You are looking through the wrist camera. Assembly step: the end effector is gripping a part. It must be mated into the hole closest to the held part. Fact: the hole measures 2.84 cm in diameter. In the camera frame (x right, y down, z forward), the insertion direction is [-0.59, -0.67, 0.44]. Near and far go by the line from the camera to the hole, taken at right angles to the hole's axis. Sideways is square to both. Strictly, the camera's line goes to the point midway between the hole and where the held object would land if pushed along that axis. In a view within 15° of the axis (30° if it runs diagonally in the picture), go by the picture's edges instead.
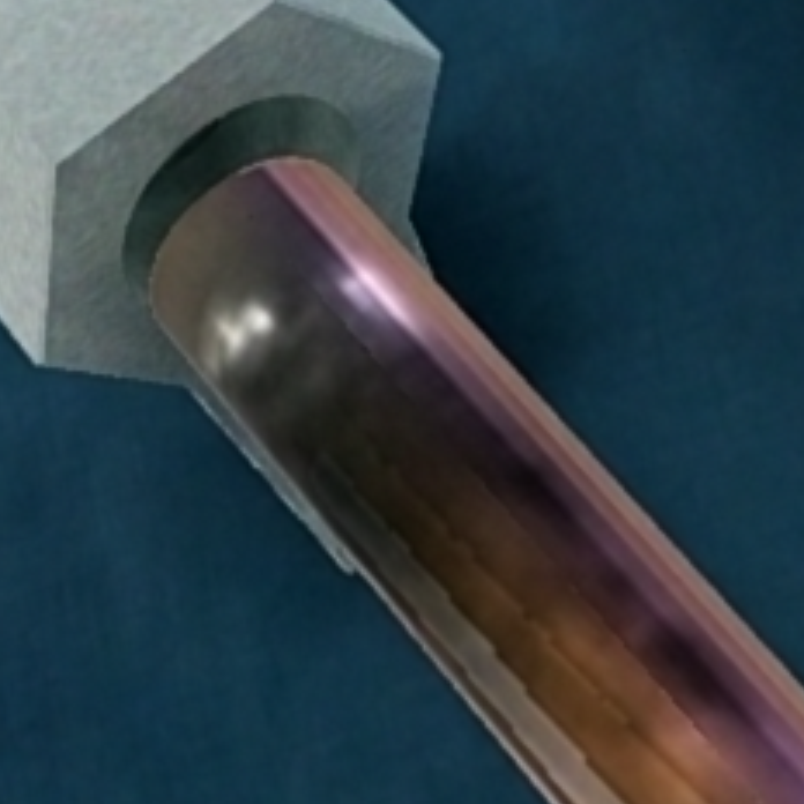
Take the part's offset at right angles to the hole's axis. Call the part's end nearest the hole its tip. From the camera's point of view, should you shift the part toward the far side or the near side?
The near side
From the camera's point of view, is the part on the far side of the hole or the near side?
The far side
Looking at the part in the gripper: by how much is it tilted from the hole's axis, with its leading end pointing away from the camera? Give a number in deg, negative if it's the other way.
-2.8
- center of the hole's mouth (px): (244, 211)
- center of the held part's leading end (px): (242, 242)
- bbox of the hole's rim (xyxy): [122, 94, 360, 320]
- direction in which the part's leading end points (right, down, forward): [-0.60, -0.69, 0.40]
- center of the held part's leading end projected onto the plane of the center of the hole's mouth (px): (234, 233)
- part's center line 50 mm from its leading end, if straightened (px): (528, 570)
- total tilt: 2.8°
